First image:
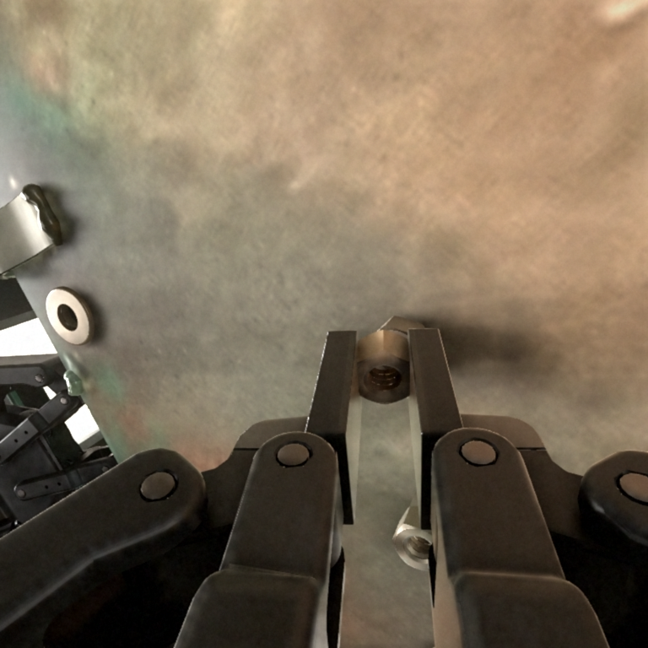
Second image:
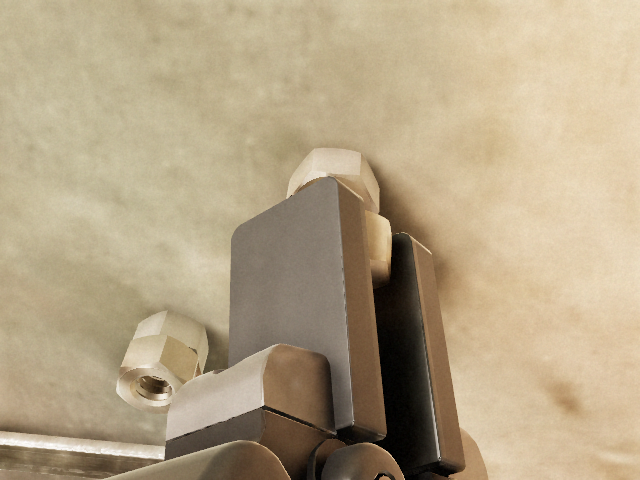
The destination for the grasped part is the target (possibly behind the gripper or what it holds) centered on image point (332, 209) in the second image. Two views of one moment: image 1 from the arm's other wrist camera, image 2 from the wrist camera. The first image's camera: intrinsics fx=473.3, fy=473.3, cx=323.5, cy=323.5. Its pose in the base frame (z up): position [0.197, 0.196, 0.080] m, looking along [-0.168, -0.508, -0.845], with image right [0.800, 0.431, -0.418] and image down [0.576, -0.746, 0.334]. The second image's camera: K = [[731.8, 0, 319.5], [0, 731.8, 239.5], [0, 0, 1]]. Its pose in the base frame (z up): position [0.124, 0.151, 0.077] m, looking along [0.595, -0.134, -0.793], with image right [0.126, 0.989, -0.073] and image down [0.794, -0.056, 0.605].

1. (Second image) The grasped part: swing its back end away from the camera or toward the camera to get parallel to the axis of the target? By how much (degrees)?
Toward, 23°
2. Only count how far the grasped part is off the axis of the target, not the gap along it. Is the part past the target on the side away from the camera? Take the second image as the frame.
No
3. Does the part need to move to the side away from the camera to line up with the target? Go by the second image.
Yes
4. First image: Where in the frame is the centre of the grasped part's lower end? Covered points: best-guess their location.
[384, 355]
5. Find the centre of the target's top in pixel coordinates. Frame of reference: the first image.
[394, 355]
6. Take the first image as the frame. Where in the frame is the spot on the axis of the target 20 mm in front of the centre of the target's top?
[367, 391]
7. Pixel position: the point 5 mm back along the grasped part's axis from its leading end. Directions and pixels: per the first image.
[384, 369]
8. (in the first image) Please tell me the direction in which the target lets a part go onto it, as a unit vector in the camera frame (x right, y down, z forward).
[0.42, -0.33, 0.85]
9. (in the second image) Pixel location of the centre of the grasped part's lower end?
[346, 229]
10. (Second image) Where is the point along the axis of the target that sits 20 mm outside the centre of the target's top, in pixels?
[324, 286]
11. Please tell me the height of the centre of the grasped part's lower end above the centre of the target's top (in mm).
8.2 mm
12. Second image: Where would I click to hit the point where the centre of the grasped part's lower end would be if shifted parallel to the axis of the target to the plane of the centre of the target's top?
[348, 200]
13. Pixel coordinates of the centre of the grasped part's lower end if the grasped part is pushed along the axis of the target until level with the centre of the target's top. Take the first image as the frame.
[394, 342]
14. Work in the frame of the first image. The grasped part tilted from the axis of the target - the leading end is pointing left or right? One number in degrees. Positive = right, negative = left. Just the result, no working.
-18
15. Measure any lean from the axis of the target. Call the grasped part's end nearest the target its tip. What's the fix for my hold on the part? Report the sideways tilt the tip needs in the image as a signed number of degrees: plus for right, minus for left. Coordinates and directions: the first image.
18°
